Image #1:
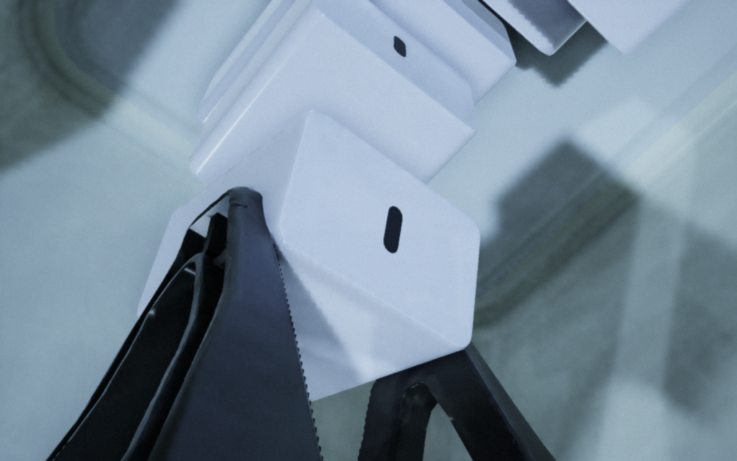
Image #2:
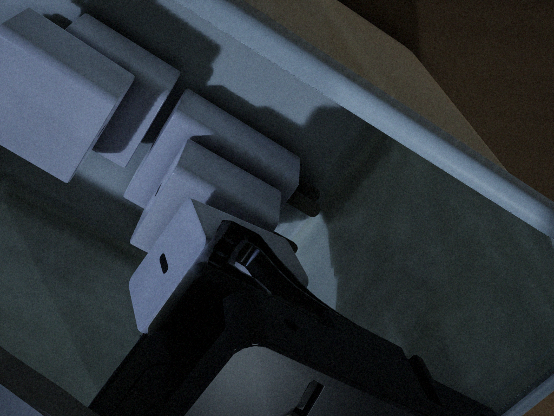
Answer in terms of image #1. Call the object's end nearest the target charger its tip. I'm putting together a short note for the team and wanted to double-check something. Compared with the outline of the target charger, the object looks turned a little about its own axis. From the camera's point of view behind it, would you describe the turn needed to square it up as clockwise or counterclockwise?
Counterclockwise
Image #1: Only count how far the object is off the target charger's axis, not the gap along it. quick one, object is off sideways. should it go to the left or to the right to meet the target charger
to the left
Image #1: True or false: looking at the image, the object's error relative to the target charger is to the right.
True
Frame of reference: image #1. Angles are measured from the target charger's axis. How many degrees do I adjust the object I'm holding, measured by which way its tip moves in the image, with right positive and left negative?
-4°
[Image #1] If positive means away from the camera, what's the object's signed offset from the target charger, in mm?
+4.5 mm
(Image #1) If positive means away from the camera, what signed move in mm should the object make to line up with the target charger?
-4.5 mm
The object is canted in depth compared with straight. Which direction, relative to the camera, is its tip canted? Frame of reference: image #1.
Toward the camera
